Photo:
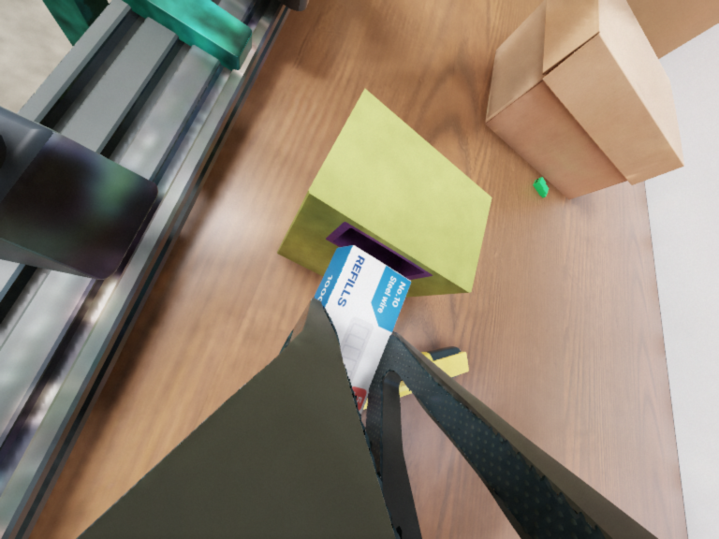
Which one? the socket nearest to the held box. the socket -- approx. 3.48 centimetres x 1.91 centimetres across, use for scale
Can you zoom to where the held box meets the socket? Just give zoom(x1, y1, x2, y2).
zoom(280, 160, 500, 380)
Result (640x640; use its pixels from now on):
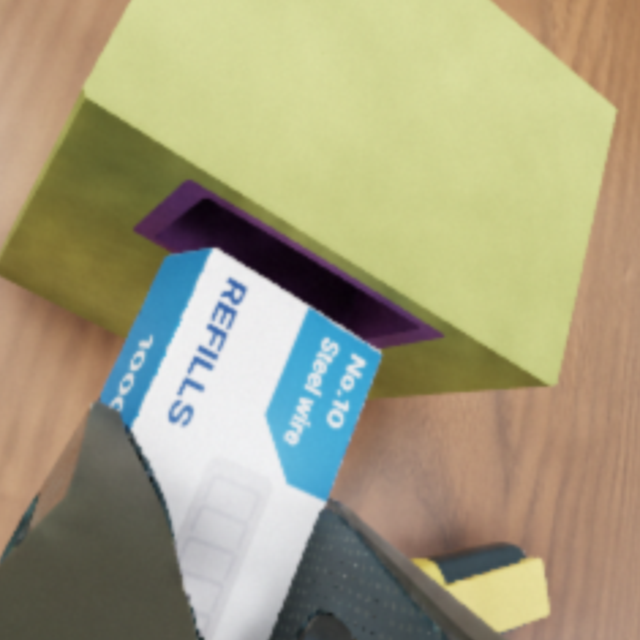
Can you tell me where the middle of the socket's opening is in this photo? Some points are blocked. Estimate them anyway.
(284, 281)
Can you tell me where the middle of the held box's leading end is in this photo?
(276, 303)
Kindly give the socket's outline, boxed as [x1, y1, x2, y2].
[153, 195, 424, 344]
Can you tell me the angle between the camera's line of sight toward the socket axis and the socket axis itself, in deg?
67
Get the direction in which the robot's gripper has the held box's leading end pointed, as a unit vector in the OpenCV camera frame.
[0.39, -0.89, 0.22]
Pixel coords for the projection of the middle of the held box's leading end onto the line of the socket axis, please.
(275, 304)
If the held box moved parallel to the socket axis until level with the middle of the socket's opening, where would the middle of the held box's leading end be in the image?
(285, 280)
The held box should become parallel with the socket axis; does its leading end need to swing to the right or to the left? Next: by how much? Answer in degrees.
2° left
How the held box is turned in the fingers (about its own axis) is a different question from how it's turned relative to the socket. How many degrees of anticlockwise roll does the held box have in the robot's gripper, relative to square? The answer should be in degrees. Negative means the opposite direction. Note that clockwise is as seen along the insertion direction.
-9
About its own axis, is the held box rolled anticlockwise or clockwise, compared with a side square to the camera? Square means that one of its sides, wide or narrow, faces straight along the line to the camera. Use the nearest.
Clockwise
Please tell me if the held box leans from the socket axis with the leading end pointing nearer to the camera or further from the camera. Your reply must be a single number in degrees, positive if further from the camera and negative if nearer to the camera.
-6
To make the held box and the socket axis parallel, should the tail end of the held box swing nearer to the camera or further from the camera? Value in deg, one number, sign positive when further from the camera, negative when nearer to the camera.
-6
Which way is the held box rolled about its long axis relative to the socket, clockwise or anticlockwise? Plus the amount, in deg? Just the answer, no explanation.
8° clockwise
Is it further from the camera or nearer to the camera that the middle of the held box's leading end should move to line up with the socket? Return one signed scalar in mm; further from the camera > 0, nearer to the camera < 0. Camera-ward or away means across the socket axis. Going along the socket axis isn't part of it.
0.3
